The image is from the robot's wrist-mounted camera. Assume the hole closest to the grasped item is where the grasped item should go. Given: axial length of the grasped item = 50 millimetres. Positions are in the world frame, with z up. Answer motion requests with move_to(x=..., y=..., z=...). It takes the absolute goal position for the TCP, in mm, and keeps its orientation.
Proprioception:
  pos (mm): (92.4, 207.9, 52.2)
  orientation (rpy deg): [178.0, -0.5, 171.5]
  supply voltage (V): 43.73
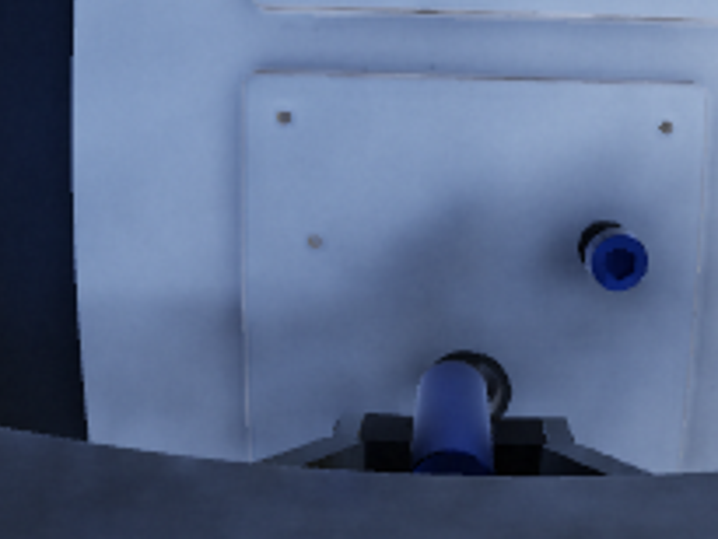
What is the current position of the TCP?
(92.4, 207.9, 52.2)
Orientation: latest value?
[178.0, -0.5, 171.5]
